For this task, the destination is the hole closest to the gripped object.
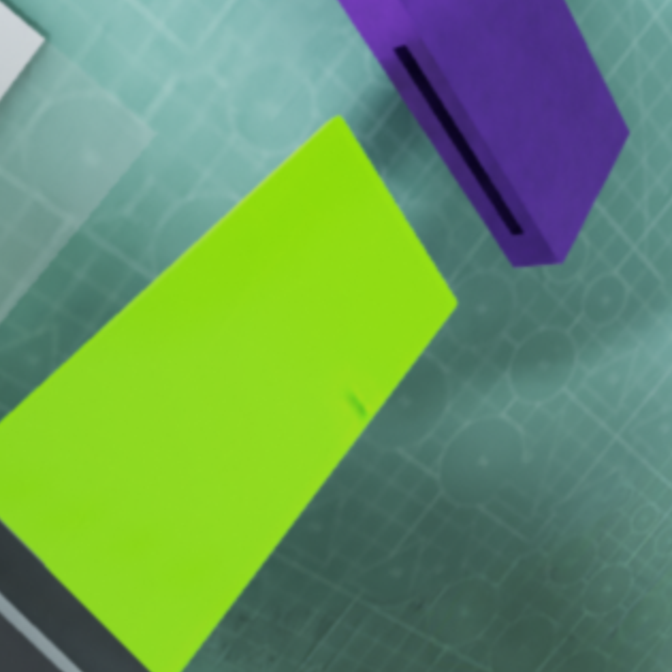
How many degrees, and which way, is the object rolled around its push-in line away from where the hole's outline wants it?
6° counterclockwise.

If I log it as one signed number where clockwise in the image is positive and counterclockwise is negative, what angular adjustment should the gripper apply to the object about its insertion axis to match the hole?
6°

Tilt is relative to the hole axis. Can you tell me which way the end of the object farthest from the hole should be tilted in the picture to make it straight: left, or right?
Right

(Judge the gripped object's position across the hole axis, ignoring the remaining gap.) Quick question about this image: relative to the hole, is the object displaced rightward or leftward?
It's displaced leftward.

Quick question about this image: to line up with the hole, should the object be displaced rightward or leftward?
It should be displaced rightward.

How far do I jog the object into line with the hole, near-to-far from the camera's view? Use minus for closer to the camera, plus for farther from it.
-15.8 mm

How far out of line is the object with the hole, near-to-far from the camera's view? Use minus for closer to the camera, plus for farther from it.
+15.8 mm

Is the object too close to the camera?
No.

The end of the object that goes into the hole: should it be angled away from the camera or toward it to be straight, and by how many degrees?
Toward the camera, 10°
